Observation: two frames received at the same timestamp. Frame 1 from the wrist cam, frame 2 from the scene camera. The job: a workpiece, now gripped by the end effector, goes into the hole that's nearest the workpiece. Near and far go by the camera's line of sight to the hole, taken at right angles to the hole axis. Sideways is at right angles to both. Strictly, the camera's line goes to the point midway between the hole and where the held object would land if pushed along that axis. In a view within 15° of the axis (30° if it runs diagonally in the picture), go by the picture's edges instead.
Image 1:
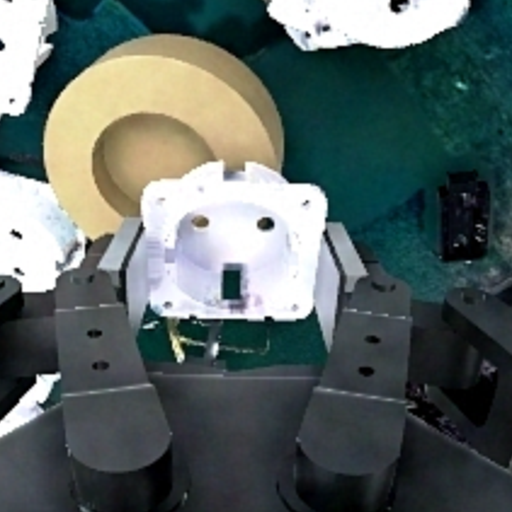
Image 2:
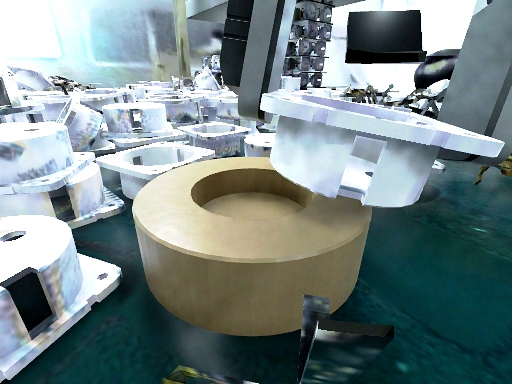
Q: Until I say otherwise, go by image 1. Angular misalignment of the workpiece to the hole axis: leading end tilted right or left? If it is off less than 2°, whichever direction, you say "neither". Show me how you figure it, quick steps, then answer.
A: Leading end at x=233, y=221
10 mm back along its center line: x=232, y=240
If it were straight, that would be at x=227, y=240
The difference has a component of 4.8 px right
At about 3.54 px/mm, that's 4.8 / 3.54 = 1.4 mm
Its rear end leans asin(1.4 / 10) = 8° that way, so its leading end points left
Final answer: Left

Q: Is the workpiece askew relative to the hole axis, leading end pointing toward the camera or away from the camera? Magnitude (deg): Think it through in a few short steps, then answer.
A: Leading end at x=233, y=221
10 mm back along its center line: x=232, y=240
If it were straight, that would be at x=227, y=240
The difference has a component of 1.9 px toward the camera
At about 2.84 px/mm, that's 1.9 / 2.84 = 0.7 mm
Its rear end leans asin(0.7 / 10) = 4° that way, so its leading end points away from the camera
Final answer: Away, 4°
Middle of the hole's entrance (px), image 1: x=154, y=174
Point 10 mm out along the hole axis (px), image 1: x=144, y=190
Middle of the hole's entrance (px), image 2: x=253, y=188
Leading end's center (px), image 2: x=339, y=173
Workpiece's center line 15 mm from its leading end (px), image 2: x=356, y=121
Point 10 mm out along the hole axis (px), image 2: x=253, y=160
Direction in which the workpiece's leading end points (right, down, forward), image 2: [-0.16, 0.89, 0.42]
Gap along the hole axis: 10.4 mm
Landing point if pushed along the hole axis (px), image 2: x=334, y=205
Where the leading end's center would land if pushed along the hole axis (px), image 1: x=238, y=202
